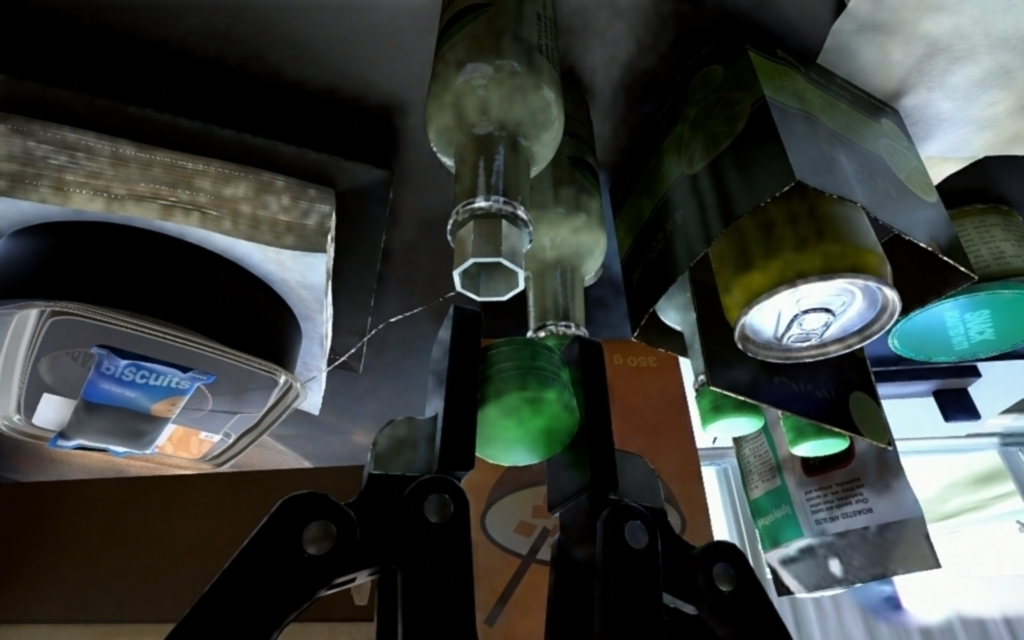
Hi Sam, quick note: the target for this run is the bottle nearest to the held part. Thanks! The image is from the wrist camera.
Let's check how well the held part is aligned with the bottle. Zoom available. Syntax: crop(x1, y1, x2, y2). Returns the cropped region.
crop(370, 190, 710, 530)
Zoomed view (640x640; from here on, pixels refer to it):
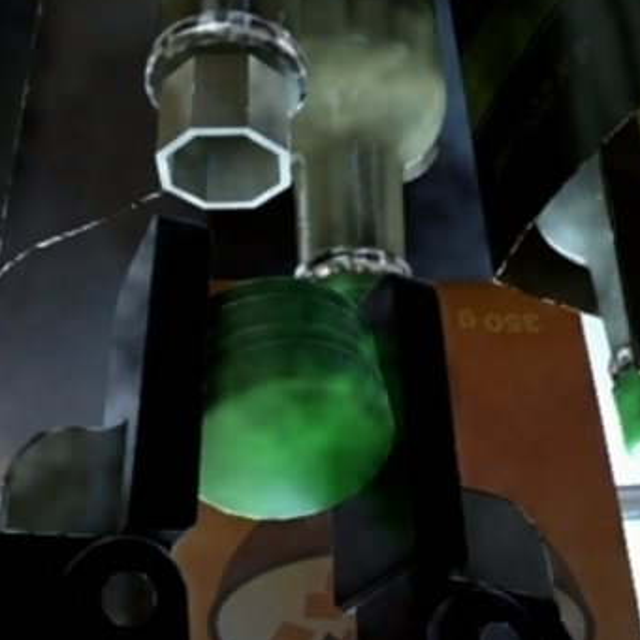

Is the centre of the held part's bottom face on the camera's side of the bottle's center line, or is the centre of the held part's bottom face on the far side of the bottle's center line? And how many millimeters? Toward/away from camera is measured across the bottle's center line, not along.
5 mm to the camera's side

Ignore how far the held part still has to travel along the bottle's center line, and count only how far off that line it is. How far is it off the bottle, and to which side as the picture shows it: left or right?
6 mm to the right

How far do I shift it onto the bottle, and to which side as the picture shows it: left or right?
6 mm to the left

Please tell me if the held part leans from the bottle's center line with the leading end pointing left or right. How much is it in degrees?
6° left

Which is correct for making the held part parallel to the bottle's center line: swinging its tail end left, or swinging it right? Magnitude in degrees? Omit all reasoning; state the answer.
6° left

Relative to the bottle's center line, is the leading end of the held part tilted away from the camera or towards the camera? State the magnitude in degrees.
20° away

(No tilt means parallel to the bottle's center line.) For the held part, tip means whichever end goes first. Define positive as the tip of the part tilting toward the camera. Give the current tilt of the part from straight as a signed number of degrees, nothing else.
-20

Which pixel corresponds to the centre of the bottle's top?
(224,170)

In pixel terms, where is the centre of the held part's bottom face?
(268,348)

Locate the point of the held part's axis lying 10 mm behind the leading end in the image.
(278,407)

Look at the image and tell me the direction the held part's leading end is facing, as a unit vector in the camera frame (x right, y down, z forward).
[-0.11, -0.60, 0.79]

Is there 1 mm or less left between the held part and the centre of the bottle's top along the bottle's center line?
No

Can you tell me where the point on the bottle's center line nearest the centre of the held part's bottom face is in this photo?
(217,365)

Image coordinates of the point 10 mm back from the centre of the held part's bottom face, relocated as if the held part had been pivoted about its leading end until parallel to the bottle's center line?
(268,423)

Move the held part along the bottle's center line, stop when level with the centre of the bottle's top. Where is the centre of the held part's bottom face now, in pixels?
(269,150)
